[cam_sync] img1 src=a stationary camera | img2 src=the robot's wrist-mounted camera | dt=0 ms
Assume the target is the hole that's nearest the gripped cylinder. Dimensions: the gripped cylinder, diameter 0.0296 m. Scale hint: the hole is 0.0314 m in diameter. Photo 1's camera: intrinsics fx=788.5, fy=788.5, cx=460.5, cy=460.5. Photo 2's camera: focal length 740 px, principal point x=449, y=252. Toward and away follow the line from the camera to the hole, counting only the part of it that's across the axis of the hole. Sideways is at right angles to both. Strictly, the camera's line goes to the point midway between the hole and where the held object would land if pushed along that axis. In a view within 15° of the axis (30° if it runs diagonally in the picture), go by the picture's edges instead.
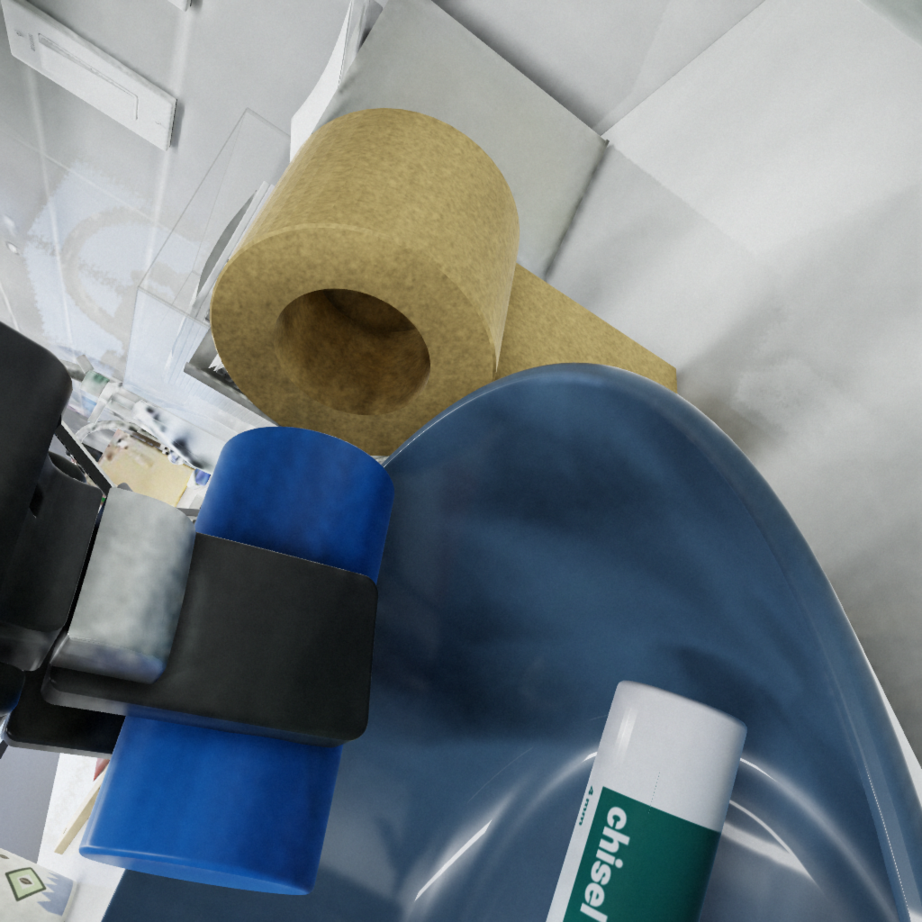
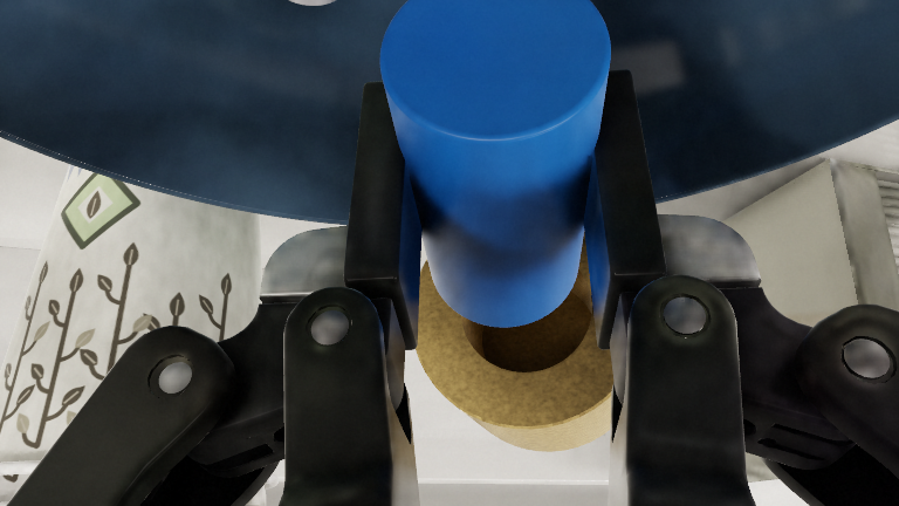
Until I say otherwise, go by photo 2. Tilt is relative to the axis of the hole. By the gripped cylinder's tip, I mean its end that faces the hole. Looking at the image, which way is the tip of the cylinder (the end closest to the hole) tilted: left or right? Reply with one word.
left
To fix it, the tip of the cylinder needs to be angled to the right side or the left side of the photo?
It needs to be angled to the right side.
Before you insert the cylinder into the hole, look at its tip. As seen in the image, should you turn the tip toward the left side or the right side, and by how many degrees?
The right side, 9 degrees
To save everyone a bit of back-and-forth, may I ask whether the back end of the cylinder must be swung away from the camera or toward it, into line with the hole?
Toward
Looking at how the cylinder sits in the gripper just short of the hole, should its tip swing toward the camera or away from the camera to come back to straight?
Its tip should swing 3° away from the camera.
